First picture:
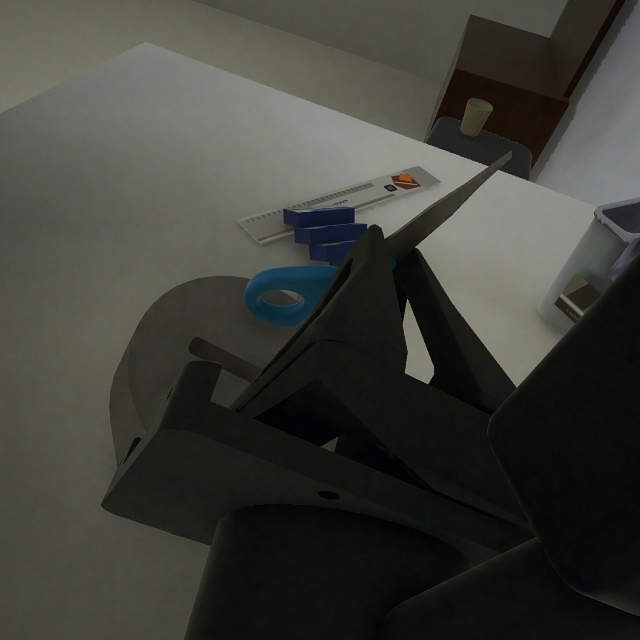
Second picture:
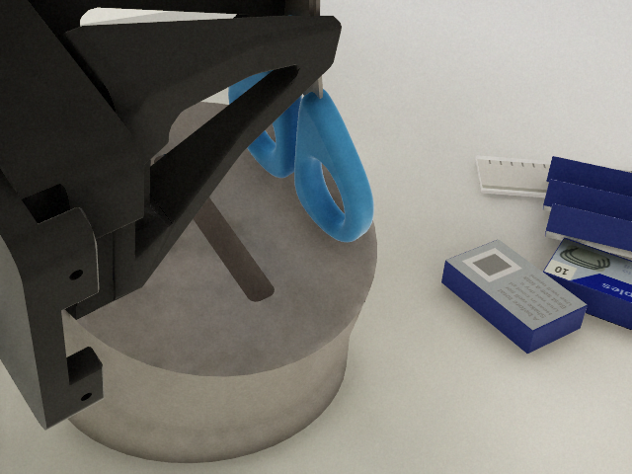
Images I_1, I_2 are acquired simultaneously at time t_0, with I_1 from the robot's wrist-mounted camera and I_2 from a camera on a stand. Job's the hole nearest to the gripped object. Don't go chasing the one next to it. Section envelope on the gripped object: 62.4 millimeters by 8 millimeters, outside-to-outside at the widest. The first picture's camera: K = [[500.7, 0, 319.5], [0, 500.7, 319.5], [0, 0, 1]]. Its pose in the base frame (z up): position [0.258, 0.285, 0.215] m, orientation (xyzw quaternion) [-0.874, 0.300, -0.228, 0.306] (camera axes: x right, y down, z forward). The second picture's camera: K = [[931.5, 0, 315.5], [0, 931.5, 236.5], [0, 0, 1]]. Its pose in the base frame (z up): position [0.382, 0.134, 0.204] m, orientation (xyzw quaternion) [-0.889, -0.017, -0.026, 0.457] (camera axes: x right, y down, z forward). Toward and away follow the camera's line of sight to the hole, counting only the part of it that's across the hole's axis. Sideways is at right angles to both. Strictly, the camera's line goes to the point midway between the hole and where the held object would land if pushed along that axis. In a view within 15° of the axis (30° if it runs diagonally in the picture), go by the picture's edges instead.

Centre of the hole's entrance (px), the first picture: (255, 375)
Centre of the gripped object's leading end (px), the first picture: (295, 328)
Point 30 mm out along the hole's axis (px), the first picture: (285, 343)
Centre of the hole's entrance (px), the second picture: (212, 223)
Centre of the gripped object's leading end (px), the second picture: (297, 191)
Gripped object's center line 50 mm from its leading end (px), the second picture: (300, 89)
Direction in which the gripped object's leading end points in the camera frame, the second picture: [-0.03, 0.51, 0.86]
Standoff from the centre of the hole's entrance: 11.8 mm
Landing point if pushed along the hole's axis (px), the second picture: (291, 213)
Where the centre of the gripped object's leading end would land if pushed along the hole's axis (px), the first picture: (284, 340)
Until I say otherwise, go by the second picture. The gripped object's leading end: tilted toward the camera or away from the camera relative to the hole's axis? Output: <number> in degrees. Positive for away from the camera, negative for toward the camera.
8
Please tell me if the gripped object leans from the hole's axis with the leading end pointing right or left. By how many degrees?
Right, 9°
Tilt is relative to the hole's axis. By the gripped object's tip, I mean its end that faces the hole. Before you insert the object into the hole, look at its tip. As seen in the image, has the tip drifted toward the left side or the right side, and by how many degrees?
The right side, 9 degrees
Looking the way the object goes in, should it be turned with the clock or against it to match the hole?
With it
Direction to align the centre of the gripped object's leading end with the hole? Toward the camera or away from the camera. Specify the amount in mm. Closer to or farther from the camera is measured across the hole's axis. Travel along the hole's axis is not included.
Toward, 11.5 mm
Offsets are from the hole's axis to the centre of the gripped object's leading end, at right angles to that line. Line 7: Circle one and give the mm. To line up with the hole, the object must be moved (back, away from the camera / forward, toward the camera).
Forward, toward the camera, 11.5 mm
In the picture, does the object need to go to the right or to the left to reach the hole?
It needs to go to the left.
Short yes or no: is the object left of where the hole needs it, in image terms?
No
